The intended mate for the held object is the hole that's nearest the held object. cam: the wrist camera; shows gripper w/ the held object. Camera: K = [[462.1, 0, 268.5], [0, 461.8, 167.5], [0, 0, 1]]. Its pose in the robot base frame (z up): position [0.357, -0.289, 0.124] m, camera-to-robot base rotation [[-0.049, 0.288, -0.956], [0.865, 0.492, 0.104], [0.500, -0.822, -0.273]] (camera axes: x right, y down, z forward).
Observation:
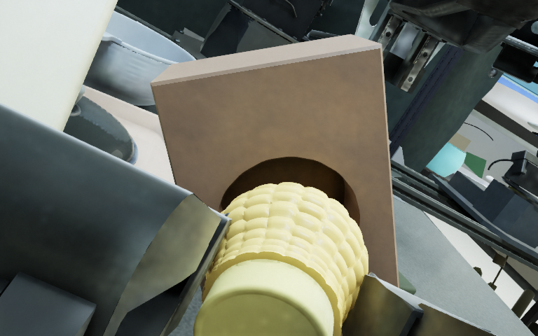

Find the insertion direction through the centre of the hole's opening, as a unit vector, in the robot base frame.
[-0.99, -0.11, 0.00]

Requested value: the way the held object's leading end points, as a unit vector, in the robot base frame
[-0.99, 0.10, 0.11]

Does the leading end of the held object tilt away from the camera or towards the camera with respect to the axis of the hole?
Away

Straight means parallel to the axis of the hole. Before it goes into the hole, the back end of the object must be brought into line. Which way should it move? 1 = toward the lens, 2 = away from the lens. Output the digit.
2

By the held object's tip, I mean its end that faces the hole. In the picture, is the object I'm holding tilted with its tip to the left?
No

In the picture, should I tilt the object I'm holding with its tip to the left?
Yes

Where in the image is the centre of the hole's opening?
(288, 225)

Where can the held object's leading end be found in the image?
(289, 250)

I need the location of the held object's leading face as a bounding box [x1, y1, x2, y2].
[217, 180, 364, 312]

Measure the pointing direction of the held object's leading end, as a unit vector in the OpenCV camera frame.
[0.19, -0.33, 0.93]

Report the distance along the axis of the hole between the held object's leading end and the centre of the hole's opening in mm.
13.7 mm

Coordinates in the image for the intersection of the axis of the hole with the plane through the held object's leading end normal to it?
(293, 249)

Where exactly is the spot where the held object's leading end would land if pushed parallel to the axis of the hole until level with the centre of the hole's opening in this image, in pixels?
(284, 225)
